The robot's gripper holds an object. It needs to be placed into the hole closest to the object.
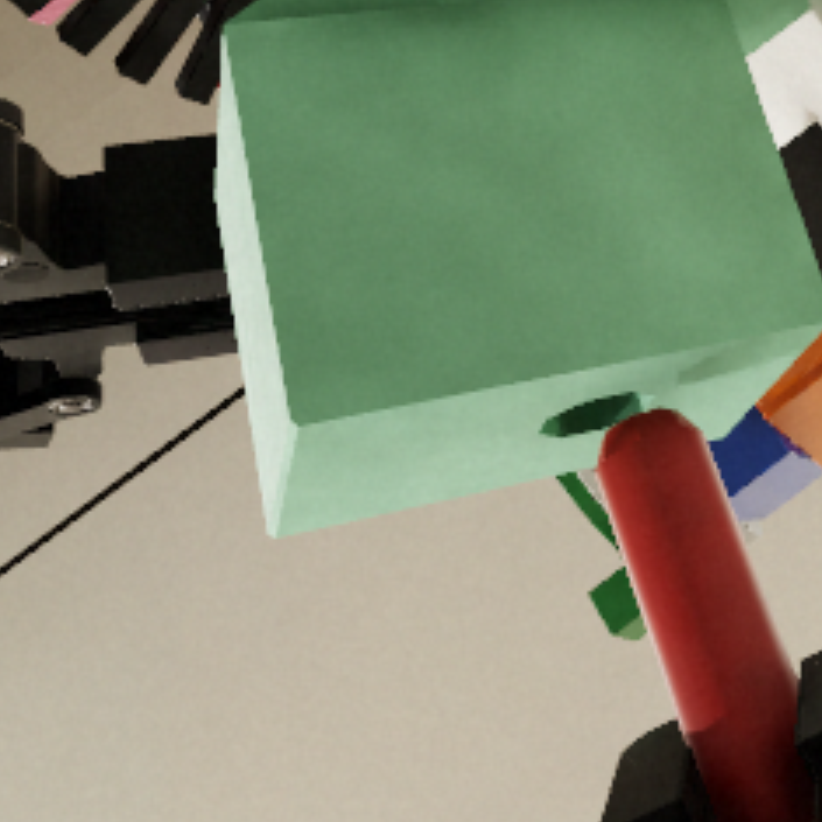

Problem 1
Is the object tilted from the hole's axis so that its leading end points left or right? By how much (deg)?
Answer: left, 4 deg
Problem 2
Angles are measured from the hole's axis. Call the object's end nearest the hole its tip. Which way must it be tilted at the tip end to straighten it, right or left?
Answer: right
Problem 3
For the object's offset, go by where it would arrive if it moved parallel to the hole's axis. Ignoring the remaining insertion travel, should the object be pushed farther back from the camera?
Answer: Yes.
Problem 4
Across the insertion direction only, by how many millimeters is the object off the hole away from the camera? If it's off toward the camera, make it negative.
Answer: -2.7 mm
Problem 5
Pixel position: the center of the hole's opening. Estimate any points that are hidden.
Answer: (596, 415)
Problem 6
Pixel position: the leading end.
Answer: (638, 424)
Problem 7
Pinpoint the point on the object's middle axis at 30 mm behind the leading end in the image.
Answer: (756, 749)
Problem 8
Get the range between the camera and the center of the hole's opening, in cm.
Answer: 14.8 cm
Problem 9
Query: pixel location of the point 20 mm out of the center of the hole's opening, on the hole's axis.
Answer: (652, 626)
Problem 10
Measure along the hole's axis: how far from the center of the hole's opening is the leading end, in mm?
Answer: 2.7 mm
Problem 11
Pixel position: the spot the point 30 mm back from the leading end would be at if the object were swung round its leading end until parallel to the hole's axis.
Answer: (731, 760)
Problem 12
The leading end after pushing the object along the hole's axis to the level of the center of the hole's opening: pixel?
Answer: (631, 397)
